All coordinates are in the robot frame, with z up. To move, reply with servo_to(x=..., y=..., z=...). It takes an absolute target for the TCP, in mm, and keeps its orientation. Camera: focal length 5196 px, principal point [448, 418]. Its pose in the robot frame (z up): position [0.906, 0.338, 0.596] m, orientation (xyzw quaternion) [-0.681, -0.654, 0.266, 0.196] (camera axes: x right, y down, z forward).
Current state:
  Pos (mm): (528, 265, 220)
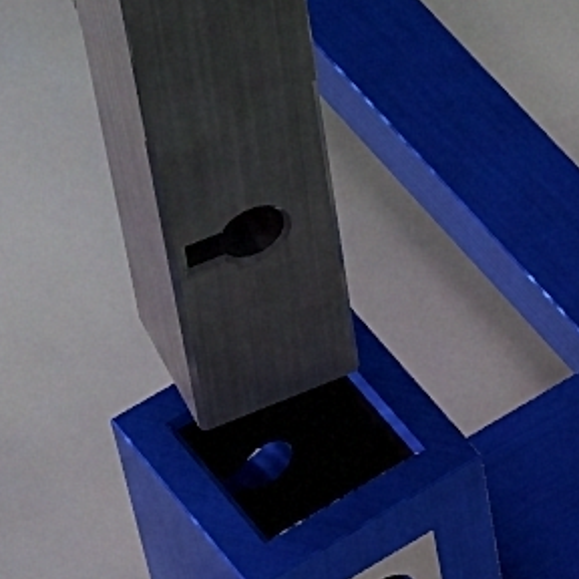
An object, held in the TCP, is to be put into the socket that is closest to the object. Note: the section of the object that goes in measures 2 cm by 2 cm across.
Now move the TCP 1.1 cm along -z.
servo_to(x=528, y=265, z=209)

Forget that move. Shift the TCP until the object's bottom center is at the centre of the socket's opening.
servo_to(x=531, y=269, z=207)
